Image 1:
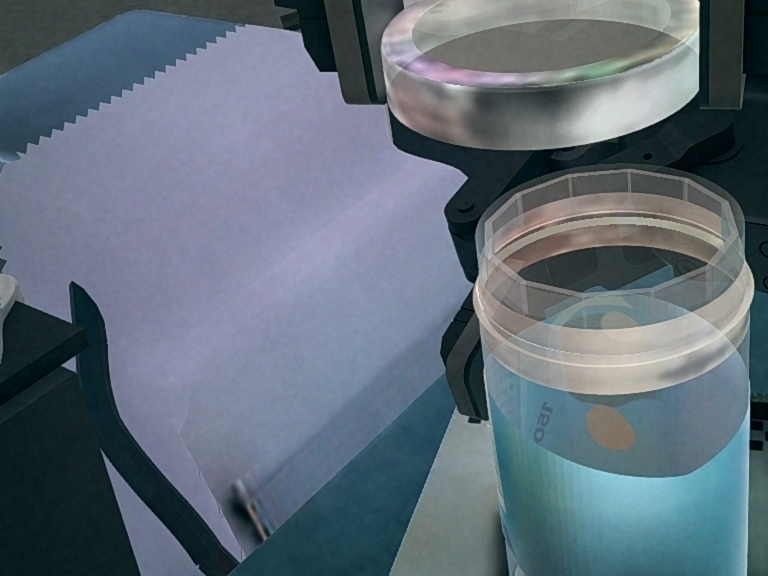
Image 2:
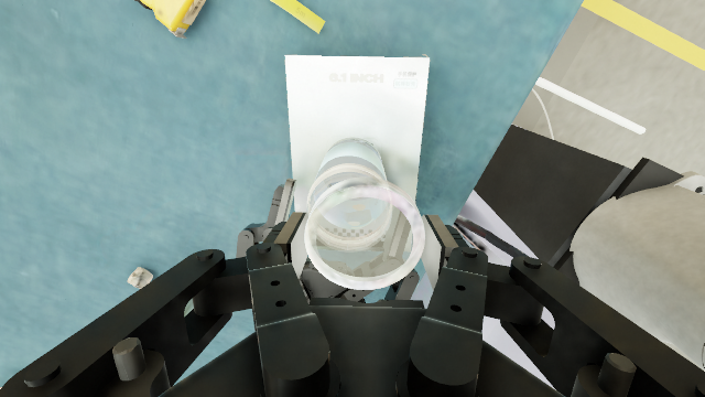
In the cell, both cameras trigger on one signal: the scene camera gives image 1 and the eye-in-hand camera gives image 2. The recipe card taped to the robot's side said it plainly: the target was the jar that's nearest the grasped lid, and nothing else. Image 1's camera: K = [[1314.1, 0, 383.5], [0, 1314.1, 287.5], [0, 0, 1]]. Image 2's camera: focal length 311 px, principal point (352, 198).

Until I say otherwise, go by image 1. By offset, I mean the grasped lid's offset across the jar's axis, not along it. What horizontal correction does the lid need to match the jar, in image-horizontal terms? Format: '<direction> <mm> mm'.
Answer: right 10 mm
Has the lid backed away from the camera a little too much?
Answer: No
